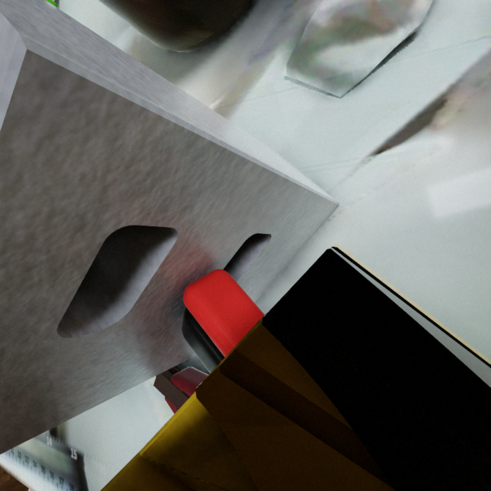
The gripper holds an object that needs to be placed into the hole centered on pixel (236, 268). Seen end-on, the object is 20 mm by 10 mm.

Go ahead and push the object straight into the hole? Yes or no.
No. Turn the object 32° clockwise, as seen from its rear end. Move the object 10.3 mm right and 3.9 mm to the far side. Then push it straight in.
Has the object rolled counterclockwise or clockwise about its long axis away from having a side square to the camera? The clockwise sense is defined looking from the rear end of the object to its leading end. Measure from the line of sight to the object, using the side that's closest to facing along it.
Clockwise
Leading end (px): [196, 297]
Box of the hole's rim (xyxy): [203, 233, 271, 301]
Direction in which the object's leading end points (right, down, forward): [-0.65, -0.68, 0.35]
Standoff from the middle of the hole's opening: 0.5 mm
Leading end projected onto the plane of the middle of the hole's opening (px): [195, 295]
